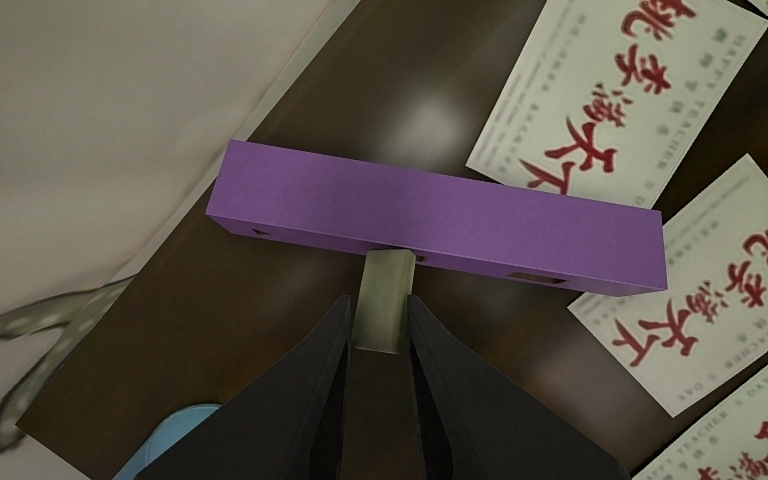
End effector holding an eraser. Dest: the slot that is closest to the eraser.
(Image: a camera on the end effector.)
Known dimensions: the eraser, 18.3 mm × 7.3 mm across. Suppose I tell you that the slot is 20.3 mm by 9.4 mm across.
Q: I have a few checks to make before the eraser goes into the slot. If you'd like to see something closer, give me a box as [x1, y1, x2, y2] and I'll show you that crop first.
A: [330, 210, 520, 400]
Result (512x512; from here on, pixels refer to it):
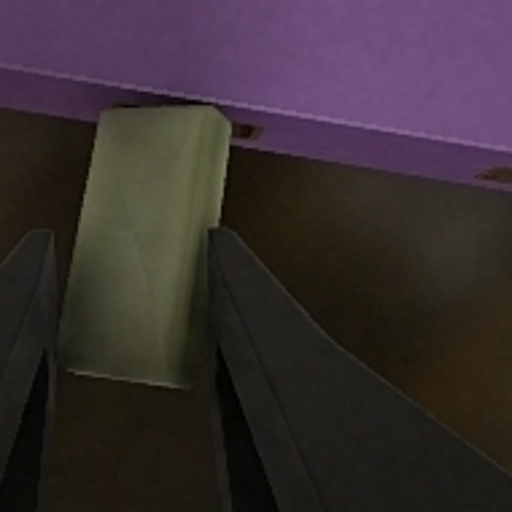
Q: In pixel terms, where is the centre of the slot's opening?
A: (186, 122)
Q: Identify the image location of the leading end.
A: (166, 113)
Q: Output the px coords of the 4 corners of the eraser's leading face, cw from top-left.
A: (98, 105), (215, 101), (235, 122), (122, 124)
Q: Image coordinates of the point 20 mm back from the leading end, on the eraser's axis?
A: (143, 253)
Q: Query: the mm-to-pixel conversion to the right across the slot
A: 6.6
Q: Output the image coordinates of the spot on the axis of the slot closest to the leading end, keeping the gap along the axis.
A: (185, 131)
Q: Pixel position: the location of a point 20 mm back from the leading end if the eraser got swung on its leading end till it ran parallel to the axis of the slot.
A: (144, 255)
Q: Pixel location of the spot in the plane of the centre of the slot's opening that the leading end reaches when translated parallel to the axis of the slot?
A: (167, 104)
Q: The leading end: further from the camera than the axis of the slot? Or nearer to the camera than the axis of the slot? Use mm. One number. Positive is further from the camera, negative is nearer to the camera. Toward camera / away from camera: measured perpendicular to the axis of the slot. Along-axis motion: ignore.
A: -9.1
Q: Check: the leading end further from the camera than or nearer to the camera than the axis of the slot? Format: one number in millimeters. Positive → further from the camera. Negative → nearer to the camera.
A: -9.1
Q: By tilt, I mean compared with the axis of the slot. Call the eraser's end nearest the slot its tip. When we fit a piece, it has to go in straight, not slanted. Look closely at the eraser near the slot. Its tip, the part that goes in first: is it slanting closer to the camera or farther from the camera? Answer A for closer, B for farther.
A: B
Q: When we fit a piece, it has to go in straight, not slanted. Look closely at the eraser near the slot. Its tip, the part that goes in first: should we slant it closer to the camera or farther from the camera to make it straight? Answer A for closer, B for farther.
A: A
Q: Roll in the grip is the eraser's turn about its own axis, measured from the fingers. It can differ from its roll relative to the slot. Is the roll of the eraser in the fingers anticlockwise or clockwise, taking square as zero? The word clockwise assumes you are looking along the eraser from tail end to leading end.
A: anticlockwise
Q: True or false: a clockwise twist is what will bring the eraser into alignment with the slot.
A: True
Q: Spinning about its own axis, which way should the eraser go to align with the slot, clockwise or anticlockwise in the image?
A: It should go clockwise.
